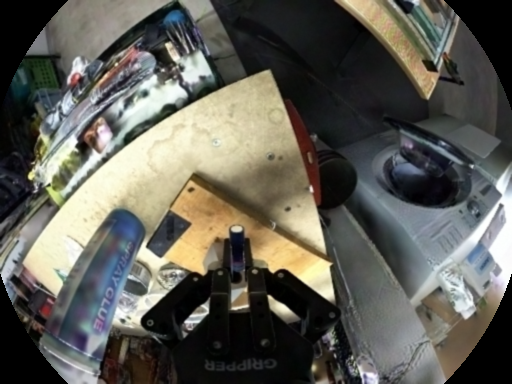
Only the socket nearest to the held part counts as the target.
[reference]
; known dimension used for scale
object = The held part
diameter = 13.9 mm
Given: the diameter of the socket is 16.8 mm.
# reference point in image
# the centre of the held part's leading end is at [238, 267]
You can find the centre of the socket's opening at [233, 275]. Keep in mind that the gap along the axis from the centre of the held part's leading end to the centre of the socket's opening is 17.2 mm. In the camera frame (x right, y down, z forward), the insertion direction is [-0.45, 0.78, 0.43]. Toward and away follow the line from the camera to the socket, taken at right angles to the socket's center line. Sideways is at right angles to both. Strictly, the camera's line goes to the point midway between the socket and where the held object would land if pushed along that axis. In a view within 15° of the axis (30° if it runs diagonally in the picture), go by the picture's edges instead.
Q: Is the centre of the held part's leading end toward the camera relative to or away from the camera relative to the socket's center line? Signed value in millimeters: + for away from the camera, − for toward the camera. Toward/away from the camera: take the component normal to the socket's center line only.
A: -1.5
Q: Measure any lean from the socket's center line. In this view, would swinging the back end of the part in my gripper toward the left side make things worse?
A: Yes
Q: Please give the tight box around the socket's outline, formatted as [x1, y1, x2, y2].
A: [226, 269, 240, 282]
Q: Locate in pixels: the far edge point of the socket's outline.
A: [237, 271]
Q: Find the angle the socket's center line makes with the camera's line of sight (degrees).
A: 39°
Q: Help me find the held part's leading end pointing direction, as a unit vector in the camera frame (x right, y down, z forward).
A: [-0.02, 0.92, 0.40]
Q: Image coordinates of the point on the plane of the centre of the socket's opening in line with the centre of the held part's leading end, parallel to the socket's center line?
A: [232, 276]
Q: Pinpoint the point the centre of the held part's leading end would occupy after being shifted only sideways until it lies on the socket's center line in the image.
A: [239, 267]
